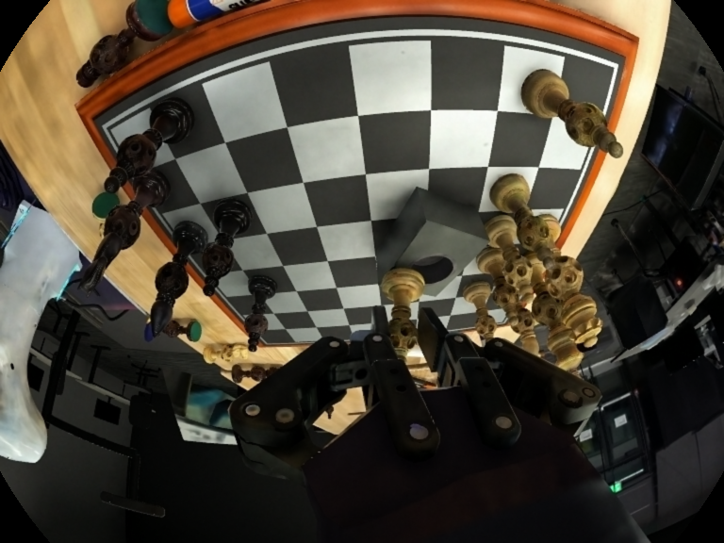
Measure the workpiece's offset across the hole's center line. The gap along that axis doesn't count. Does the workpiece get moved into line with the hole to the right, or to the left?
right
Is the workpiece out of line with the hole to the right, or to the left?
left
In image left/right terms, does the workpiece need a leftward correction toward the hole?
No
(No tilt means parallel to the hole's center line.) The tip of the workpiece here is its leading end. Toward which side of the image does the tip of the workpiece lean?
Right
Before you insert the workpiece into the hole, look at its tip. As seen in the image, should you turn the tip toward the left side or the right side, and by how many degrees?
The left side, 9 degrees
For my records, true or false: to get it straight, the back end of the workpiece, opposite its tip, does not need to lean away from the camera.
False
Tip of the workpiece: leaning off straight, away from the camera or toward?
Away
